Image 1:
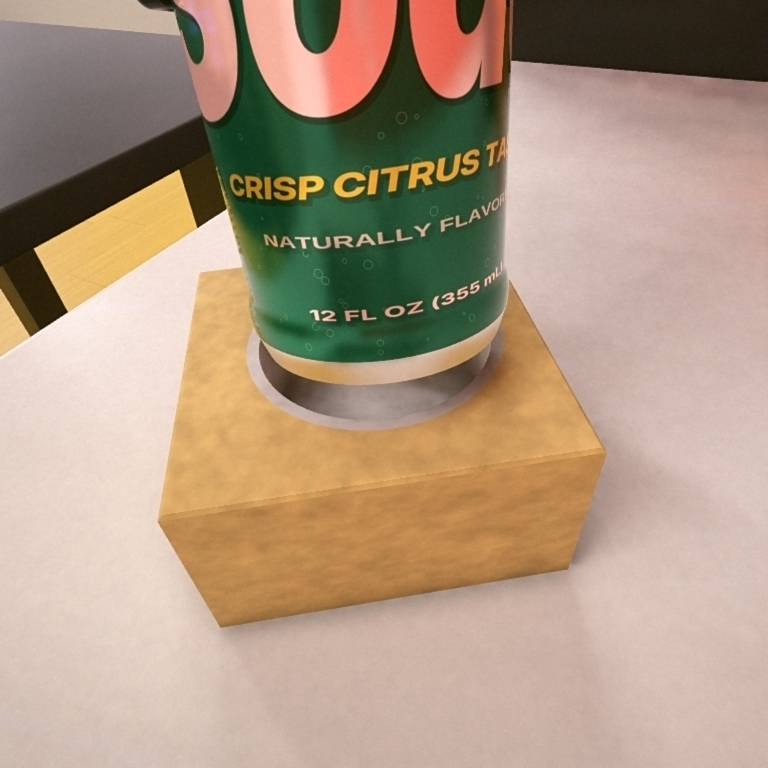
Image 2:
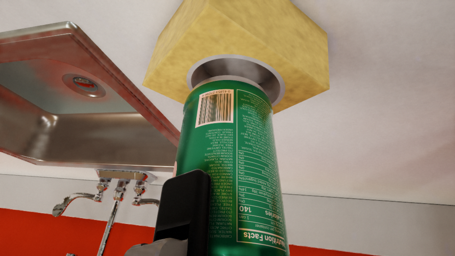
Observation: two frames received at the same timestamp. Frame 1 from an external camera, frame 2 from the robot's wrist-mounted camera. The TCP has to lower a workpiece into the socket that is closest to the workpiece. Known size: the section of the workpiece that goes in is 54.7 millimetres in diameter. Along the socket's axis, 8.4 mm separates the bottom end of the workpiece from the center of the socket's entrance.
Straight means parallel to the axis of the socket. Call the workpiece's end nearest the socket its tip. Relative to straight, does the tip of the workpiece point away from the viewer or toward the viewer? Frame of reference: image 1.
toward

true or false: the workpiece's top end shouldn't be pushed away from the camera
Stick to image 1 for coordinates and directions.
true

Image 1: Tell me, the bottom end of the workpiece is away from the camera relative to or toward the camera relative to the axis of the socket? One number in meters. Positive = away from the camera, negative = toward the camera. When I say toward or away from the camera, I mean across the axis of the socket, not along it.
-0.0072

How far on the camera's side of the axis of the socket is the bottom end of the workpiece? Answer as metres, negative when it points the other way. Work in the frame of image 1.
+0.0072

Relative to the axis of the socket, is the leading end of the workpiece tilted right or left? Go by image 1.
right

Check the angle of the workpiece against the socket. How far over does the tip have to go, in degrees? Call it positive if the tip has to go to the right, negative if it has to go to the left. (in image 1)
-2°
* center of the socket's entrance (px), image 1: (374, 335)
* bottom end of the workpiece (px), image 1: (382, 324)
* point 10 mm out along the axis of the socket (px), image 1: (371, 301)
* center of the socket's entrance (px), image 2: (235, 88)
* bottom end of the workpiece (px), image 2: (228, 105)
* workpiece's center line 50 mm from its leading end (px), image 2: (226, 177)
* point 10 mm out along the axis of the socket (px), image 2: (233, 102)
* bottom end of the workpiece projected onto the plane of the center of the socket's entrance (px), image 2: (230, 94)
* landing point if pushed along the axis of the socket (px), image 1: (384, 353)
